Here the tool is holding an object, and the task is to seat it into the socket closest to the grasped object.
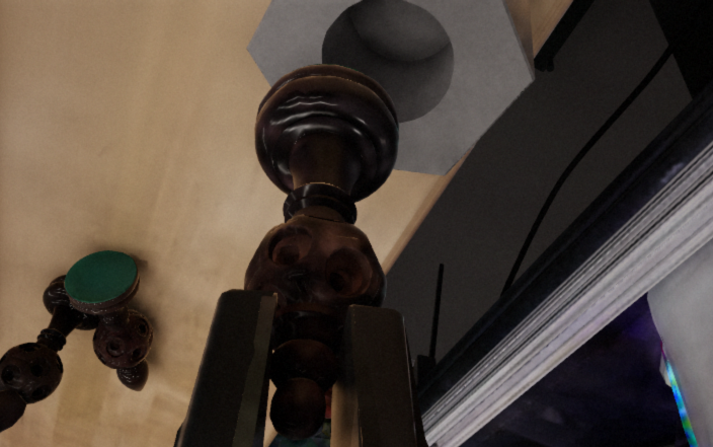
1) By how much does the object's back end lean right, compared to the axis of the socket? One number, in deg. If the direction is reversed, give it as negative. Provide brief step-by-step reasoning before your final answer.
Leading end at x=328, y=125
50 mm back along its center line: x=309, y=315
If it were straight, that would be at x=256, y=304
The difference has a component of 53.8 px right
At about 6.99 px/mm, that's 53.8 / 6.99 = 7.7 mm
Its back end leans asin(7.7 / 50) = 9° that way, so its leading end points left
=> 9
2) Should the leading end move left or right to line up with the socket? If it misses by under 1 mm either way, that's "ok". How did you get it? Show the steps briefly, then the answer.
Leading end at x=328, y=125, socket at x=386, y=64
Gap along the axis ≈ 30.9 mm
Pushed straight in, it lands at x=355, y=58
Its miss has a component of 31.5 px left
Scale that way ≈ 4.23 px/mm
Offset = 31.5 / 4.23 = 7.4 mm
=> Right
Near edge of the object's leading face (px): x=348, y=63
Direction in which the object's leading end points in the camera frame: [0.02, -0.68, 0.73]
